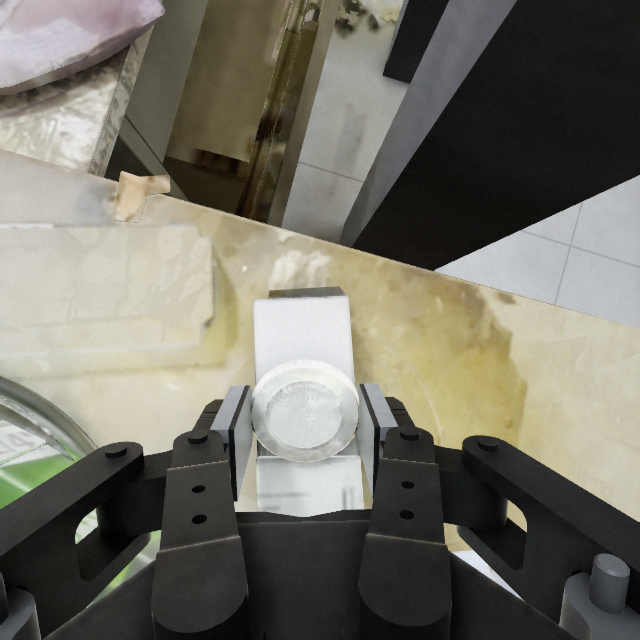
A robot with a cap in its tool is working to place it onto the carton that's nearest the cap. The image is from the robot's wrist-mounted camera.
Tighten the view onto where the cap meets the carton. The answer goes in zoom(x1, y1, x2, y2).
zoom(40, 220, 420, 600)
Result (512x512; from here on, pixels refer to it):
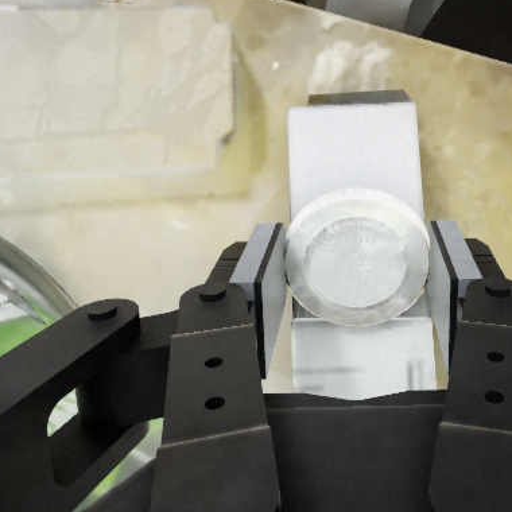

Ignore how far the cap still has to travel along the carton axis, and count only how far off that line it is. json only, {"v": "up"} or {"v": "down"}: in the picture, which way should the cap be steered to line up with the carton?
{"v": "up"}

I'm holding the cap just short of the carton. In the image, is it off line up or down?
down

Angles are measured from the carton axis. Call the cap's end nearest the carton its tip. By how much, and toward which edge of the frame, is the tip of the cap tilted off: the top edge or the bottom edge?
20° toward the top edge

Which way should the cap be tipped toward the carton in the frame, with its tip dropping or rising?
dropping

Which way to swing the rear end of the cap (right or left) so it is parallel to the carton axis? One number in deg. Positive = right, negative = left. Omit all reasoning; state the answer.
2

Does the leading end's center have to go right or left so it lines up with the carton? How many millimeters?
Right, 0.4 mm
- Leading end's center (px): (357, 254)
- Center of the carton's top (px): (358, 214)
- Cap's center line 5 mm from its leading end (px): (357, 264)
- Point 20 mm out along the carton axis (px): (360, 221)
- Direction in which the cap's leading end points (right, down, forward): [-0.03, -0.31, 0.95]

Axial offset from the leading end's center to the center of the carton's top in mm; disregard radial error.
Can't tell exactly when looking along the axis: probably 0 to 11 mm. A look from the side would settle it.
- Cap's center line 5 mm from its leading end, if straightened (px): (358, 257)
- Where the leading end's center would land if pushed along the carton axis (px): (356, 250)
